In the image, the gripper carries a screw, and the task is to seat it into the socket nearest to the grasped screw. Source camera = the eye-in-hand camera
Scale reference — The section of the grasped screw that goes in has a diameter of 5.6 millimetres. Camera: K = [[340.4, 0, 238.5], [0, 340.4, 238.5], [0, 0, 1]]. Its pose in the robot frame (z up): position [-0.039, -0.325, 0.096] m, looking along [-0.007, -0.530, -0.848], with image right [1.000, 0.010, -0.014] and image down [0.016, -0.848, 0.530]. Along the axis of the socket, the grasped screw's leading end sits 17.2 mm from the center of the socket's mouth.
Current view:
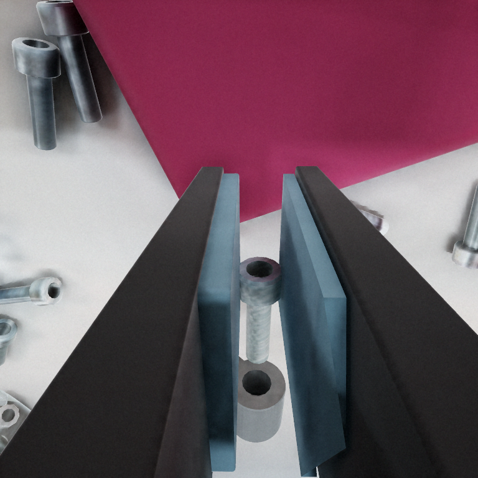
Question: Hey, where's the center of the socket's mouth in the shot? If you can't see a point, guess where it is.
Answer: (256, 382)
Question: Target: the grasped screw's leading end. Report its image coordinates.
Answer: (257, 355)
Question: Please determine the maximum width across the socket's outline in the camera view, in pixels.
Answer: 29 px
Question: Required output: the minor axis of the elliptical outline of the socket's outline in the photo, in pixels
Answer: 25 px
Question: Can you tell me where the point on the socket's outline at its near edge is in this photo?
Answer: (255, 395)
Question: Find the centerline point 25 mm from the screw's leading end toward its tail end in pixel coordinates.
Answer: (259, 272)
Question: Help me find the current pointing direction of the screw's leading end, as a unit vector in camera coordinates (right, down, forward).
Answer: [0.01, 0.85, 0.53]
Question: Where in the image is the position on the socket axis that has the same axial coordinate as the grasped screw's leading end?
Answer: (259, 339)
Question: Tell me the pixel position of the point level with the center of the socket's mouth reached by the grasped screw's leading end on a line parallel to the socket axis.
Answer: (254, 398)
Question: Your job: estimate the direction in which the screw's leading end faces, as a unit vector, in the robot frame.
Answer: [0.02, -1.00, 0.00]
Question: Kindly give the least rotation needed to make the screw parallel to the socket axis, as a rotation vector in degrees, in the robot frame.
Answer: [0, 0, -1]
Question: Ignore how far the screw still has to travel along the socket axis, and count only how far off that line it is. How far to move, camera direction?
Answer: 4.9 mm away from the camera.
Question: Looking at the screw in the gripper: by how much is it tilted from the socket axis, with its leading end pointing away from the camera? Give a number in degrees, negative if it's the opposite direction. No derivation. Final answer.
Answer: 0
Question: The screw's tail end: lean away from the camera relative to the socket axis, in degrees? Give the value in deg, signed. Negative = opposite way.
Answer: 0
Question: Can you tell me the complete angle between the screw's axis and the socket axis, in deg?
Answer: 1 degree
